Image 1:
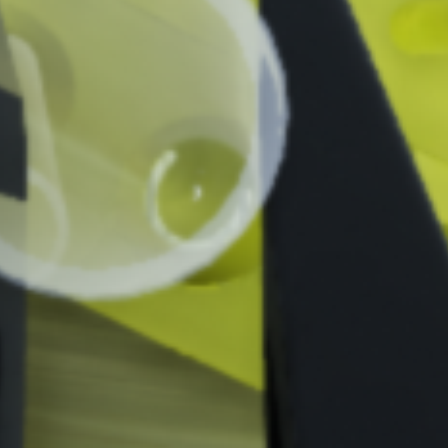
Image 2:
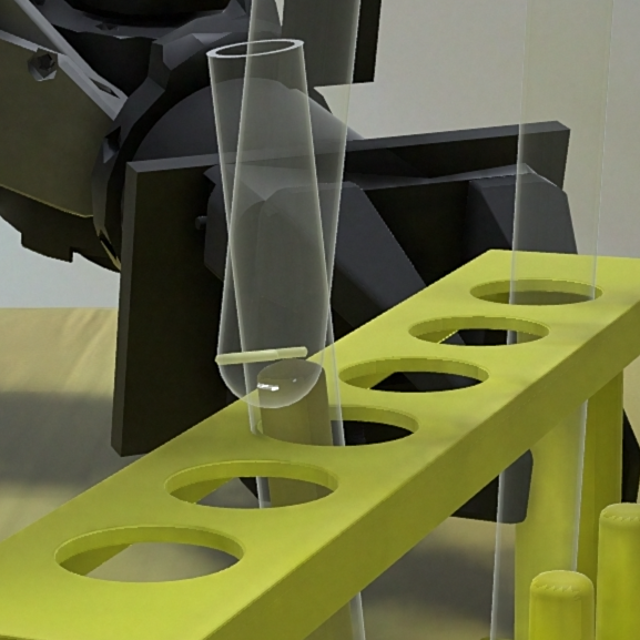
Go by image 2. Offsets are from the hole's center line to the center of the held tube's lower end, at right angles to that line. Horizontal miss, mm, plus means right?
2 mm

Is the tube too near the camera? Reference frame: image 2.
No

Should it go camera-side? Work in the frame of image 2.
Yes.

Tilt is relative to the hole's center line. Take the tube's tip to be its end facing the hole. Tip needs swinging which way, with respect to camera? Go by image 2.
Away from the camera.

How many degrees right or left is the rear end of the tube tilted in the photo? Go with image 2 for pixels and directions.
6° right.

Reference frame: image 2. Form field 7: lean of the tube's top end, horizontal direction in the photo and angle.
Right, 6°
